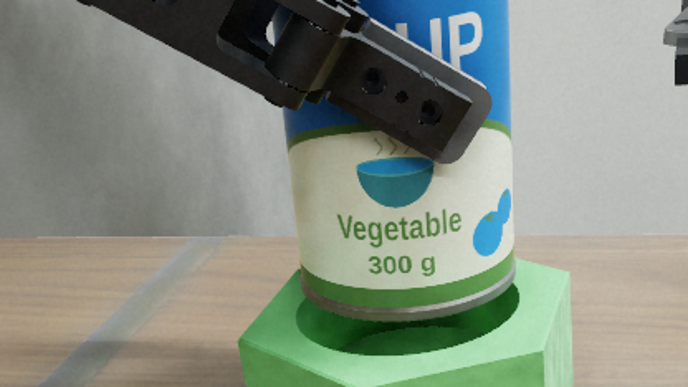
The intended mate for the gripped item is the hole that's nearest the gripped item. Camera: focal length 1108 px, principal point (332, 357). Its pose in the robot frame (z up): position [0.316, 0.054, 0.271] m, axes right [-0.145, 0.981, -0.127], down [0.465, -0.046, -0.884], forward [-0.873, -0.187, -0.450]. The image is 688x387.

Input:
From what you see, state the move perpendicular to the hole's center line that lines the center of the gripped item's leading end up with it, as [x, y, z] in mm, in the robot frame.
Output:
[13.2, 0.5, 0.0]
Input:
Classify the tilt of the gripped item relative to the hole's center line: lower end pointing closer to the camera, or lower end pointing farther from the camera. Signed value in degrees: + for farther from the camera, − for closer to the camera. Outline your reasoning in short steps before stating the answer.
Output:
If it were straight, the gripped item would be seen about 67° from end-on
It's seen about 67° from end-on
Its top leans 67 - 67 = 0°
Answer: 0
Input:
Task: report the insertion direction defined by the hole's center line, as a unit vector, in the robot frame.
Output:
[0.00, 0.00, -1.00]
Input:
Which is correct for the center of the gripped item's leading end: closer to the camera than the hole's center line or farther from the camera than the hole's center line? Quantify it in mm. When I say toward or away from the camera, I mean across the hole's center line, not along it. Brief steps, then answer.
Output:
Lower end at (407, 275), hole at (406, 303)
Gap along the axis ≈ 3.7 mm
Pushed straight in, it lands at (408, 286)
Its miss has a component of 17.6 px farther from the camera
Scale that way ≈ 1.34 px/mm
Offset = 17.6 / 1.34 = 13.1 mm
Answer: 13.1 mm farther
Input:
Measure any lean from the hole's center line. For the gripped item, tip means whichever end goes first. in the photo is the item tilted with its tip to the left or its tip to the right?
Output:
left
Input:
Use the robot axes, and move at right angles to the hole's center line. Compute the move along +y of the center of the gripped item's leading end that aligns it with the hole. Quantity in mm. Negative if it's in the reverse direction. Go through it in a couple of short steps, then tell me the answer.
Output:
Move right ≈ -1.3 mm, along [-0.13, 0.99, 0.00]
Move farther from the camera ≈ -13.1 mm, along [-0.99, -0.13, 0.00]
y: -1.3 × 0.99 + -13.1 × -0.13 = 0.4 mm
Answer: 0.4
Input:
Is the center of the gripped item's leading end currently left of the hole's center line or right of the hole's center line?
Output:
right
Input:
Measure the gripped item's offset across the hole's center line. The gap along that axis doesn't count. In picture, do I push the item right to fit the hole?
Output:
No
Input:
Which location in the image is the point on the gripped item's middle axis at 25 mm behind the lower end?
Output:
(402, 197)
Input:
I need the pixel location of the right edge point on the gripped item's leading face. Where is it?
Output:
(515, 266)
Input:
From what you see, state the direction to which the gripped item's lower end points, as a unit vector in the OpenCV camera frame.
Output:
[0.09, 0.89, 0.46]
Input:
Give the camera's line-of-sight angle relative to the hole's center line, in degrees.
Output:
66
